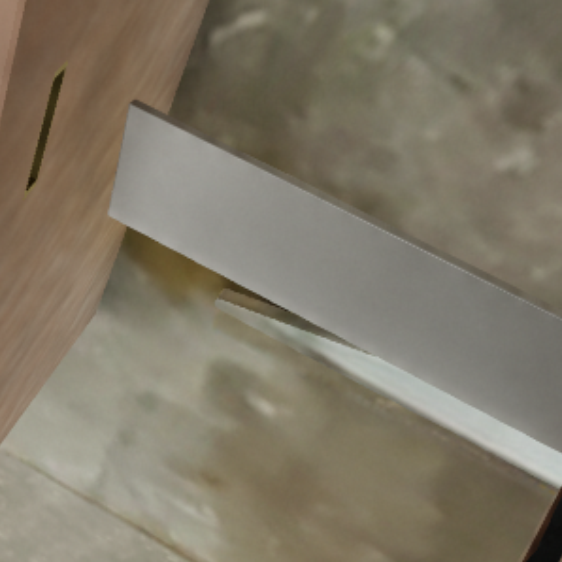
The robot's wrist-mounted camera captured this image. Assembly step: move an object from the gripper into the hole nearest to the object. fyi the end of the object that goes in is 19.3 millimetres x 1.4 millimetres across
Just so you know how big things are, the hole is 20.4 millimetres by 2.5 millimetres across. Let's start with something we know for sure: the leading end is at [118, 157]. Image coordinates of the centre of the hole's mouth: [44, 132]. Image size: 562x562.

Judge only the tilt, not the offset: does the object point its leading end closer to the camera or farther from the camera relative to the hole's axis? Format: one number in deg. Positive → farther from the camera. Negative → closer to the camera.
7

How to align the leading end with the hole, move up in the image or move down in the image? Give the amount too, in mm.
1.8 mm down

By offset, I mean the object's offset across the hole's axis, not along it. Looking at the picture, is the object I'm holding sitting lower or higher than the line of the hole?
higher

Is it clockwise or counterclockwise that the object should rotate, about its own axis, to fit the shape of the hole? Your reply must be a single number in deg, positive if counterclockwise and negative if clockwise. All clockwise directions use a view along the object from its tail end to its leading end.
4

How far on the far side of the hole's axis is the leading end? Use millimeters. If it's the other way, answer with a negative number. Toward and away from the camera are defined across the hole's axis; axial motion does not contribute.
5.4

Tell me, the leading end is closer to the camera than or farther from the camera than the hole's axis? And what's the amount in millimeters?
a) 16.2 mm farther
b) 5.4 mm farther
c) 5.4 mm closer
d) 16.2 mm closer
b

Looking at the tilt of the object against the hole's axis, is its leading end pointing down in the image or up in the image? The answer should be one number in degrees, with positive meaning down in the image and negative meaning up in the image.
2
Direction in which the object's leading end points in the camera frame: [-0.88, -0.43, 0.20]
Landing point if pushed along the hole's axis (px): [62, 125]
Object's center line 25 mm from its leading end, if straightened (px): [295, 258]
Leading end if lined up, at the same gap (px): [103, 166]
